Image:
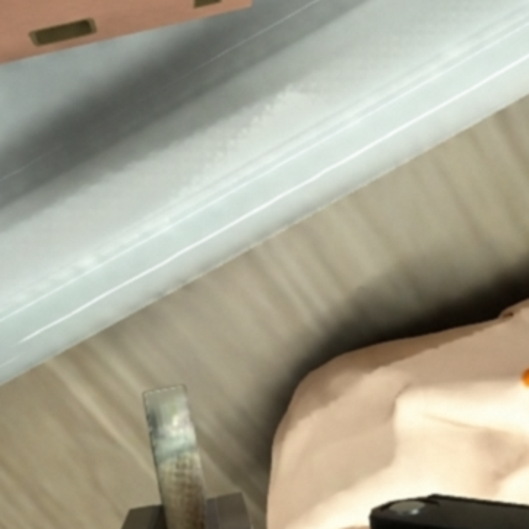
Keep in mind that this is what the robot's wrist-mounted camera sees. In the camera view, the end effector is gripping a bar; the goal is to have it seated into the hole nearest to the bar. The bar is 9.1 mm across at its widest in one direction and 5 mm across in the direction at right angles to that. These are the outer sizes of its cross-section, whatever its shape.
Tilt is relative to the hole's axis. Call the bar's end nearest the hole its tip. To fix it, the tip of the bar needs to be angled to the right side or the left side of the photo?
It needs to be angled to the left side.
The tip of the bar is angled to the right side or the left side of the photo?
It is angled to the right side.
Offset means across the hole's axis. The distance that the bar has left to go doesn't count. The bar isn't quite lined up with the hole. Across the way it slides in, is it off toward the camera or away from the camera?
away
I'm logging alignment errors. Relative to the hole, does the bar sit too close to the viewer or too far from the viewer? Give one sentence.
It sits too far from the viewer.
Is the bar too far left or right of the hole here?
right
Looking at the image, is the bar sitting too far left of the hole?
No
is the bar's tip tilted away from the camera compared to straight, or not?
yes
